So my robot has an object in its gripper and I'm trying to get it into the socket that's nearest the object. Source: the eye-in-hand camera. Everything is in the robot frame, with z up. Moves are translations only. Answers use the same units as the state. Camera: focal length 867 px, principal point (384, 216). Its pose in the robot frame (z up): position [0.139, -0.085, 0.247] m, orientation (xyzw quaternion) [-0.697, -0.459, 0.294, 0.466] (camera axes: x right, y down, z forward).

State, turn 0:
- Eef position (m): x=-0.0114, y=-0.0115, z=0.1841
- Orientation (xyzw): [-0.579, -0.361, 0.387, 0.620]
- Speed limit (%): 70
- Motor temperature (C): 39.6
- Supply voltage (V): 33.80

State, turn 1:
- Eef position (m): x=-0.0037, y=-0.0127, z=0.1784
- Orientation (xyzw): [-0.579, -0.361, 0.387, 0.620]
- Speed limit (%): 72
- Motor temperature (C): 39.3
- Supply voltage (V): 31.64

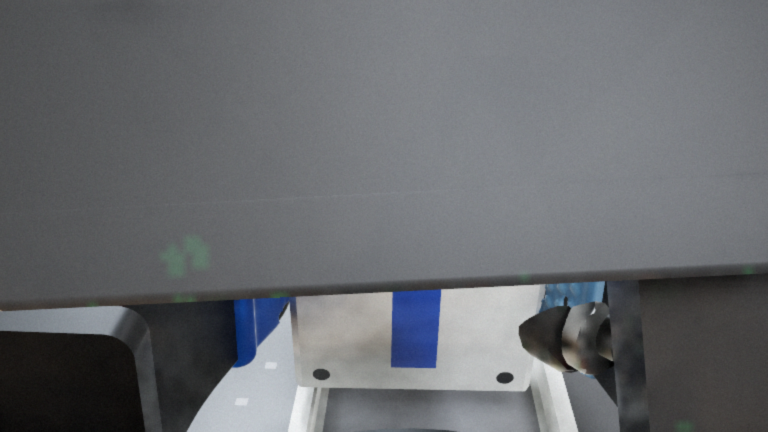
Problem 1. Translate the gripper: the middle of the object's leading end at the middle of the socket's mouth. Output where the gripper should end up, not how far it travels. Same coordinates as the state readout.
x=0.0086, y=-0.0132, z=0.1681
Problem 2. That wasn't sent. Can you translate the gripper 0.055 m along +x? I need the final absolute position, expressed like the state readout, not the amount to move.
x=0.0513, y=-0.0127, z=0.1784
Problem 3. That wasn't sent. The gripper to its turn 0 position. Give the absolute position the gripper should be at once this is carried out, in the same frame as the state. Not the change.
x=-0.0114, y=-0.0115, z=0.1841
